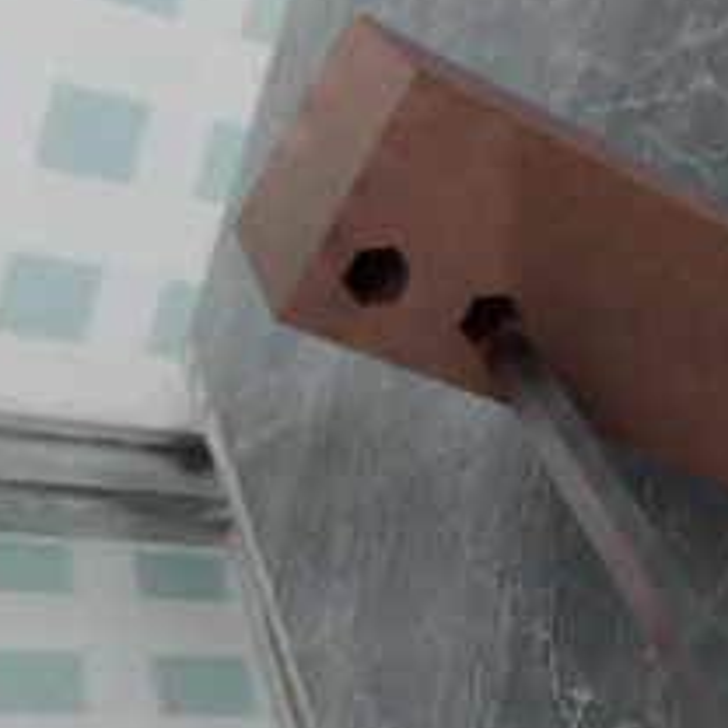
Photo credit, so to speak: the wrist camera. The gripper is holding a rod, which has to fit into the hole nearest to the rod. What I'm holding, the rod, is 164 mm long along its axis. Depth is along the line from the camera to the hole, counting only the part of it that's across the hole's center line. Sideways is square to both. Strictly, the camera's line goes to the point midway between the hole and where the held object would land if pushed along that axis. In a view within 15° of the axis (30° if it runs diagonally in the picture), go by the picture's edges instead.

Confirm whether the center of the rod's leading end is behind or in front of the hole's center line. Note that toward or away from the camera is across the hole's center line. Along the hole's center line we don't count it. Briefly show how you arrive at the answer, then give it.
Leading end at [509, 353], hole at [492, 322]
Gap along the axis ≈ 2.5 mm
Pushed straight in, it lands at [500, 342]
Its miss has a component of 21.1 px away from the viewer
Scale that way ≈ 9.09 px/mm
Offset = 21.1 / 9.09 = 2.3 mm
Answer: behind
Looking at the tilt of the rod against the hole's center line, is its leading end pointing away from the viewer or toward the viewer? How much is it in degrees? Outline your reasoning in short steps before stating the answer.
If it were straight, the rod would be seen about 32° from end-on
It's seen about 39° from end-on
Its tail end leans 39 - 32 = 7° away from the viewer, so its leading end points toward the viewer
Answer: toward, 7°
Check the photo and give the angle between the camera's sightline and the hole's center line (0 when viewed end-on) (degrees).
30°
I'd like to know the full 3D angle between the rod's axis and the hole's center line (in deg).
8°
